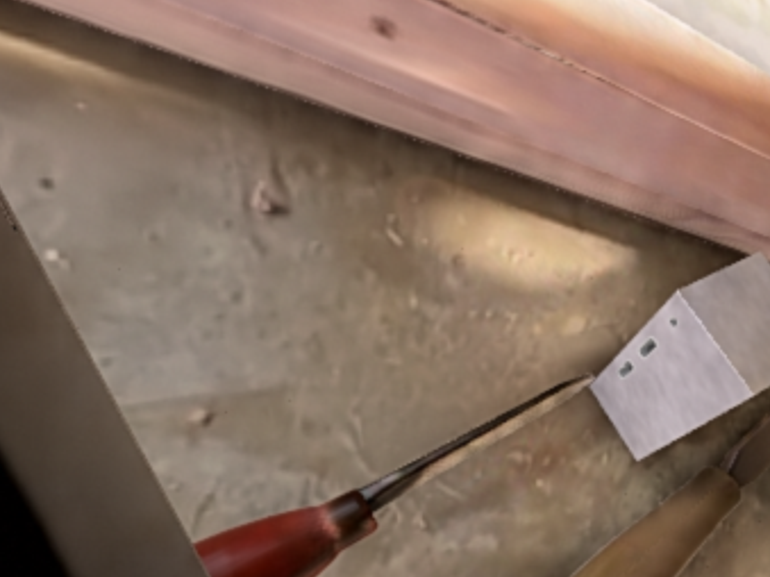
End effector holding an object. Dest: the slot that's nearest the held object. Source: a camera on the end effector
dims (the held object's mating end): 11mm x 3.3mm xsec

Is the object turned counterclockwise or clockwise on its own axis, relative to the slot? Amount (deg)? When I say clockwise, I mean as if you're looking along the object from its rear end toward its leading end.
Unclear from this view: probably between 12° clockwise and 20° counterclockwise. A closer look or another angle would help.

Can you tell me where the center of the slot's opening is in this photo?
[647, 348]

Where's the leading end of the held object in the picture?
[593, 375]

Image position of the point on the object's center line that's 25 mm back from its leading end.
[536, 406]

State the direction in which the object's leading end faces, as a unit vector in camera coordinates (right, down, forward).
[0.84, -0.42, 0.34]

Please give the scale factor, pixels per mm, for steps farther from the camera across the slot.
1.6

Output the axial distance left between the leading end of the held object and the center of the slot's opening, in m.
0.0258

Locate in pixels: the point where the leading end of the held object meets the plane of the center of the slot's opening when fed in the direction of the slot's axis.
[647, 348]
